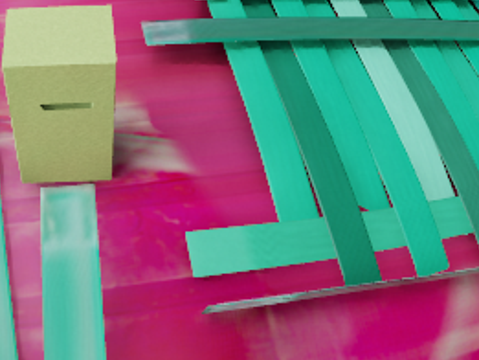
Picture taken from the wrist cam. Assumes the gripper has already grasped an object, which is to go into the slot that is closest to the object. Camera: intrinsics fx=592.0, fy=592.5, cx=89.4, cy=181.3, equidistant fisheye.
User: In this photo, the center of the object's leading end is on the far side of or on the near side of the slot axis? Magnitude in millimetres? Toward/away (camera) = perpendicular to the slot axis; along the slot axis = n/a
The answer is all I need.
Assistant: far side, 1.2 mm
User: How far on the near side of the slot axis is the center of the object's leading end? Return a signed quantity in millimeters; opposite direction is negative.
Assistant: -1.2
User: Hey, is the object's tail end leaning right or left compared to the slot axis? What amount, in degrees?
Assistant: right, 1°
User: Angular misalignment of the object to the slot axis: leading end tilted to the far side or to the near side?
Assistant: near side
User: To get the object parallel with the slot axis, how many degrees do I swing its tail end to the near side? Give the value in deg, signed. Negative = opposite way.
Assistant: 4
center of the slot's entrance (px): (67, 106)
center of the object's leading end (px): (67, 185)
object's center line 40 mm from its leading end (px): (72, 319)
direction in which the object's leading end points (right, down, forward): [-0.05, -0.86, 0.51]
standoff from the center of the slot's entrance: 29.0 mm
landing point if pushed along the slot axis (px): (66, 108)
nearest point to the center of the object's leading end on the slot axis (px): (68, 182)
